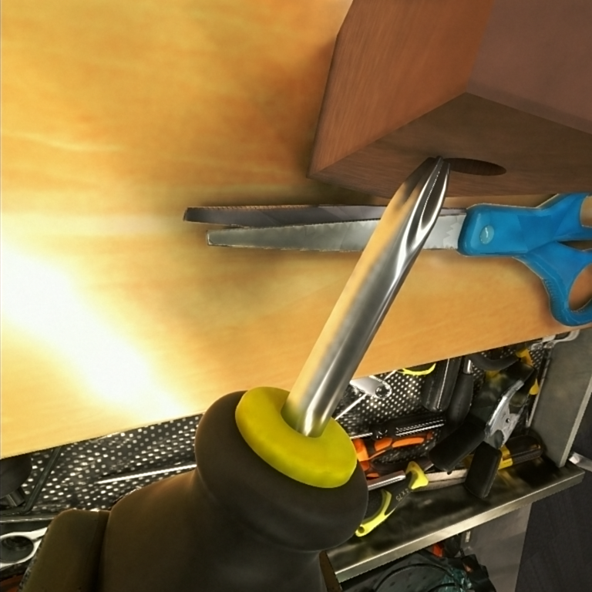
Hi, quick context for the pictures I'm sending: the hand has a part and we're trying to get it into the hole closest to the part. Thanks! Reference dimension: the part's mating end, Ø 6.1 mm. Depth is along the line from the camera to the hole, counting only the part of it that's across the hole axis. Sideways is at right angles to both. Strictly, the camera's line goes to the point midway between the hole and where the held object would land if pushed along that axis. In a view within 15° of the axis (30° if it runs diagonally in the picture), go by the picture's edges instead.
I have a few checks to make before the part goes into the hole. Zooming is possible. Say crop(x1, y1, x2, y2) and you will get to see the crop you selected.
crop(260, 80, 550, 370)
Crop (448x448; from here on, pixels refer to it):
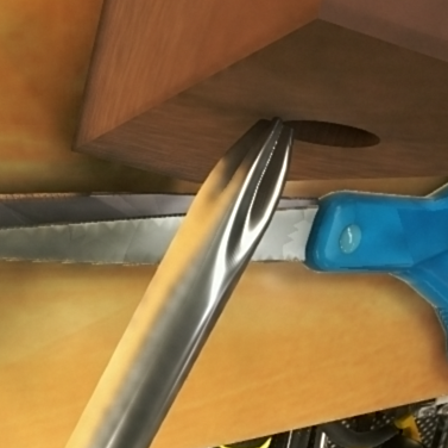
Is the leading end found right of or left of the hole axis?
Left
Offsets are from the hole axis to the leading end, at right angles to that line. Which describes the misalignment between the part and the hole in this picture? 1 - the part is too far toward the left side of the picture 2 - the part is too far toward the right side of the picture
1
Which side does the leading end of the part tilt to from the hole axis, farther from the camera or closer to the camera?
Farther
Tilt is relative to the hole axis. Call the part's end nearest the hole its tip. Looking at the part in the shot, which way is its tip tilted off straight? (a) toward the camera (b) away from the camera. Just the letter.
b
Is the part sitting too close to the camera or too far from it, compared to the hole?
Too close
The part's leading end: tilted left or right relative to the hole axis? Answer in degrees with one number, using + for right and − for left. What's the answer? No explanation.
10
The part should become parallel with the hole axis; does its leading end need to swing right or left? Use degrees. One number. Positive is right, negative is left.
-10
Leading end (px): [276, 125]
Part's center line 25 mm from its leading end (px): [125, 406]
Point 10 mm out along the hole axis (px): [281, 256]
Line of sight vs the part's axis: 66°
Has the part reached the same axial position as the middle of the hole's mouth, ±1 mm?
Yes
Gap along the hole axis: 1 mm
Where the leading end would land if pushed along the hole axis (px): [279, 118]
